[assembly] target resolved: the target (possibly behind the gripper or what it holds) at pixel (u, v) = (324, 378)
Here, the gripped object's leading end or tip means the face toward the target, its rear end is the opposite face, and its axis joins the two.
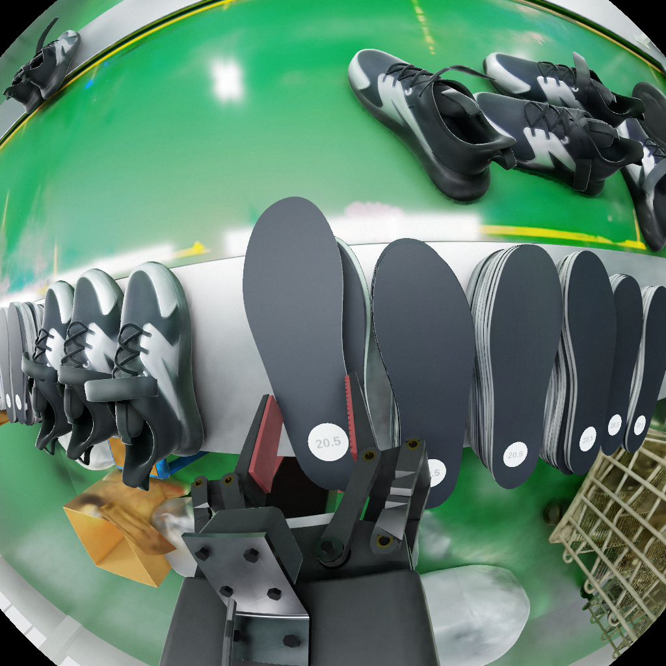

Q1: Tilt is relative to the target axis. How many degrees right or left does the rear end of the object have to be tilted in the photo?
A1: 2° right.

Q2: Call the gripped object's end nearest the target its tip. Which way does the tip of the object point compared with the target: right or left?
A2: Right

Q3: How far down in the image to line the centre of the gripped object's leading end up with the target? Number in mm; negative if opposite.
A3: +30.1

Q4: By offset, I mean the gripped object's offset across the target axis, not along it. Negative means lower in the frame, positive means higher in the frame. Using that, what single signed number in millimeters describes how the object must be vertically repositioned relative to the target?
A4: -30.1 mm

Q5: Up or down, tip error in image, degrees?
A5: Down 7°

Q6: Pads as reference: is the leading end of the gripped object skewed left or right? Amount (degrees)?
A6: Can't tell exactly from this view: probably between 27° left and 12° right. I'd look again from closer, or from another side.

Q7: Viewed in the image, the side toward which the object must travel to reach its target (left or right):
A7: Right

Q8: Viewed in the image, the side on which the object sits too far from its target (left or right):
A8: Left

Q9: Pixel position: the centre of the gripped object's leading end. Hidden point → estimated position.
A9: (299, 344)

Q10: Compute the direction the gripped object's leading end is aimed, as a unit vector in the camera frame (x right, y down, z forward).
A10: [0.12, 0.02, 0.99]

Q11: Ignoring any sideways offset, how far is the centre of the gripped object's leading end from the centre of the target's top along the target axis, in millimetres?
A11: Unclear at this size: about 3 to 28 mm. A closer look would settle it.

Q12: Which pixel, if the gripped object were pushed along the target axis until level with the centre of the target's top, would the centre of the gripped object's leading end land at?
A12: (304, 340)
